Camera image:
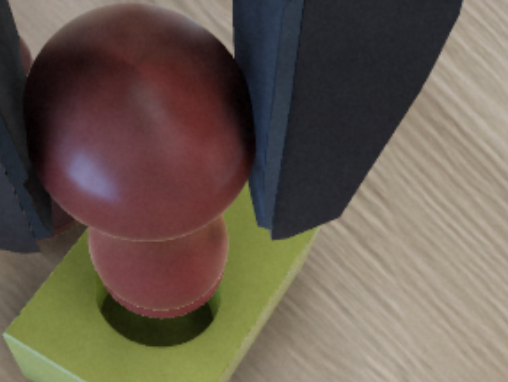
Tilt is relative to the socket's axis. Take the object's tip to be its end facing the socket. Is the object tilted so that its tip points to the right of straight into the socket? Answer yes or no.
yes
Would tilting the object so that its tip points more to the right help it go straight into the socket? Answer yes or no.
no
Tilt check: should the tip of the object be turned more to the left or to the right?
left
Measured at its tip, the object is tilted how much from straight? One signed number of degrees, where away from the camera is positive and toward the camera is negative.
+9°
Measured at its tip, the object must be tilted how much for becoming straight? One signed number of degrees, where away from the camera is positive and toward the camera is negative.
-9°
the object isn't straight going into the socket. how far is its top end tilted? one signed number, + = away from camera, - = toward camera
-9°
